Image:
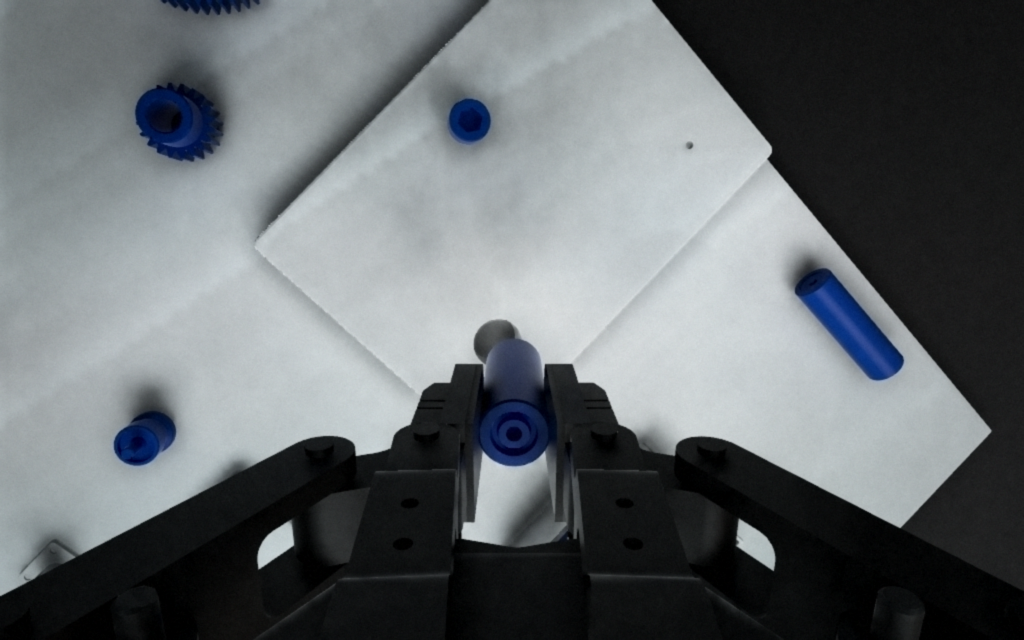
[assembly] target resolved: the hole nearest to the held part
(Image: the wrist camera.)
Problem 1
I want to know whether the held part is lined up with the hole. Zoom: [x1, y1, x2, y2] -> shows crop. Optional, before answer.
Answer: [400, 270, 570, 440]
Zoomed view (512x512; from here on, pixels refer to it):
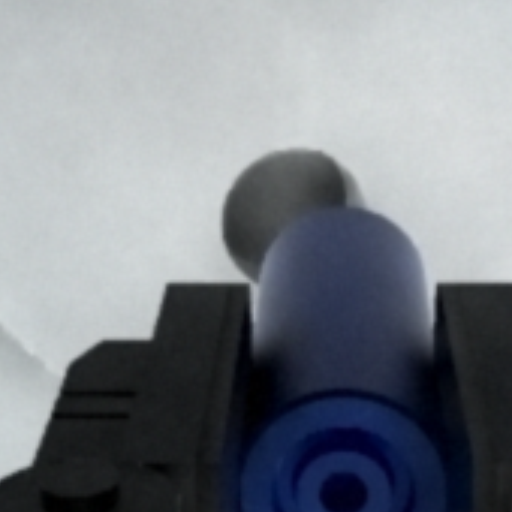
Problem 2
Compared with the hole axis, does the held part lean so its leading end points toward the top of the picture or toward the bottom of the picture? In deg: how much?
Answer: 6 degrees up
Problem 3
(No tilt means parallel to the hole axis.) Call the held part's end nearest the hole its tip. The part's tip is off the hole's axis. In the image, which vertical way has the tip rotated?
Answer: Up
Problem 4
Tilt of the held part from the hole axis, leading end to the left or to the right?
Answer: Right
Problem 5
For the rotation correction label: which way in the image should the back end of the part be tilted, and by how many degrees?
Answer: Right, 10°
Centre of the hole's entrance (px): (295, 220)
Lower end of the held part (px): (342, 284)
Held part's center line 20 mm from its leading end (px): (343, 356)
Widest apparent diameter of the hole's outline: 146 px
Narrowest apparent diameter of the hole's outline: 140 px
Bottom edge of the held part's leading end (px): (342, 362)
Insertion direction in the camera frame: [-0.17, -0.15, 0.97]
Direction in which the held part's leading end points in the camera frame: [0.00, -0.25, 0.97]
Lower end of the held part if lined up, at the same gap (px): (347, 283)
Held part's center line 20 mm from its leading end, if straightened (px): (382, 333)
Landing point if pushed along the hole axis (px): (290, 221)
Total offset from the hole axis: 1 mm
